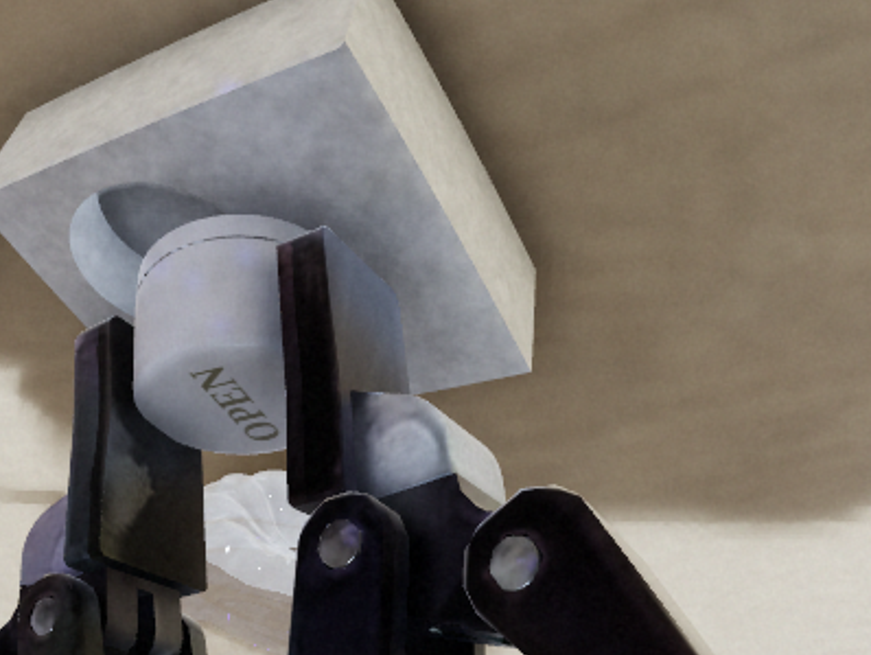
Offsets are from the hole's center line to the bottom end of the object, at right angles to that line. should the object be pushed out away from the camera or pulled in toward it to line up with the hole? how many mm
pushed out away from the camera, 5.8 mm
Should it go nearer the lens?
No
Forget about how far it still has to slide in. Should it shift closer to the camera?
No
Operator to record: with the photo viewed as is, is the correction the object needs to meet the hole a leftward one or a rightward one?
Leftward
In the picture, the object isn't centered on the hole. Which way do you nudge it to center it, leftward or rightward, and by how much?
Leftward, 12.5 mm
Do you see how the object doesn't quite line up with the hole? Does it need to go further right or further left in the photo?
It needs to go further left.
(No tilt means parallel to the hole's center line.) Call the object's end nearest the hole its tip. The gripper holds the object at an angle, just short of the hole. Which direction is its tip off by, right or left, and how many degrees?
Left, 14 degrees
